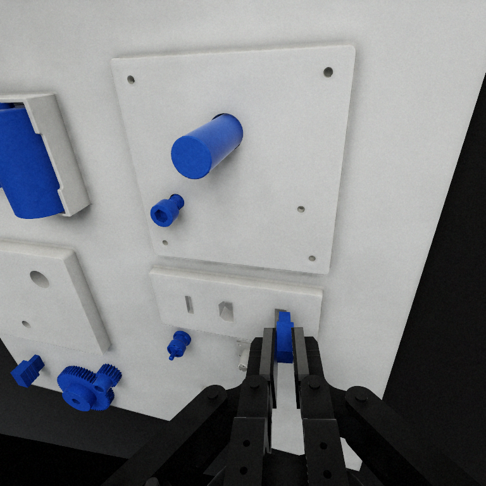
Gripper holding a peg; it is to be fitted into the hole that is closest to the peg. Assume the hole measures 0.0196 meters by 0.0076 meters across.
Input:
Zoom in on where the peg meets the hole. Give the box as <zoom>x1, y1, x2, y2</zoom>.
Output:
<zoom>230, 240, 330, 340</zoom>
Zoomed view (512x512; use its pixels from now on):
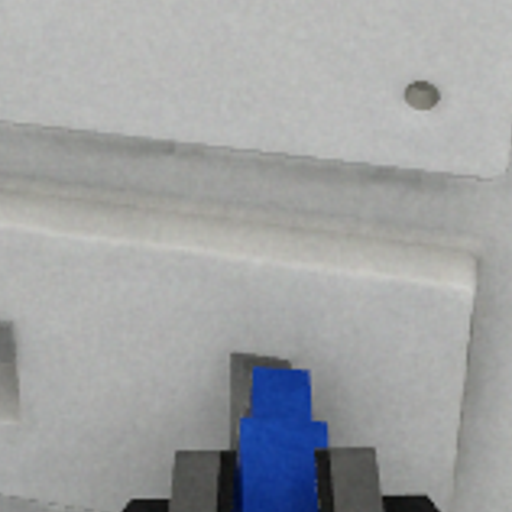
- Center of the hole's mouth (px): [259, 413]
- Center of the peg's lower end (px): [276, 424]
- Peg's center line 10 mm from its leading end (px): [278, 488]
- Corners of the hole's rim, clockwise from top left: [230, 351], [290, 360], [286, 472], [229, 462]
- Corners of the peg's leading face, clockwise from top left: [252, 367], [309, 370], [299, 479], [245, 475]
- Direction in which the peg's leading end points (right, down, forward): [0.09, -0.52, 0.85]
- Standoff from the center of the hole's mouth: 7 mm
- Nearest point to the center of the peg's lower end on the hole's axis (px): [249, 454]
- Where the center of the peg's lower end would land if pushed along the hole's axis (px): [285, 382]
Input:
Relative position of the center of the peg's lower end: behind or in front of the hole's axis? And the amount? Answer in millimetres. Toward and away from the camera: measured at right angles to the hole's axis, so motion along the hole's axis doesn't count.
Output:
6 mm in front
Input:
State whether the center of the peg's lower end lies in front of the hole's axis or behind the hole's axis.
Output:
In front
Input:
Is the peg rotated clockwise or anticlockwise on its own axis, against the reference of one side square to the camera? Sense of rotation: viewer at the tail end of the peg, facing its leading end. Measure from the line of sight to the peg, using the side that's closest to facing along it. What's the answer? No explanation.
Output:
Clockwise
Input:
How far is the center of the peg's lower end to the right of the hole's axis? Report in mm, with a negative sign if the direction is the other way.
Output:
2
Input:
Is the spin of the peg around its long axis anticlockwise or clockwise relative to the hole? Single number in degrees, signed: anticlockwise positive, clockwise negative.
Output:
-2
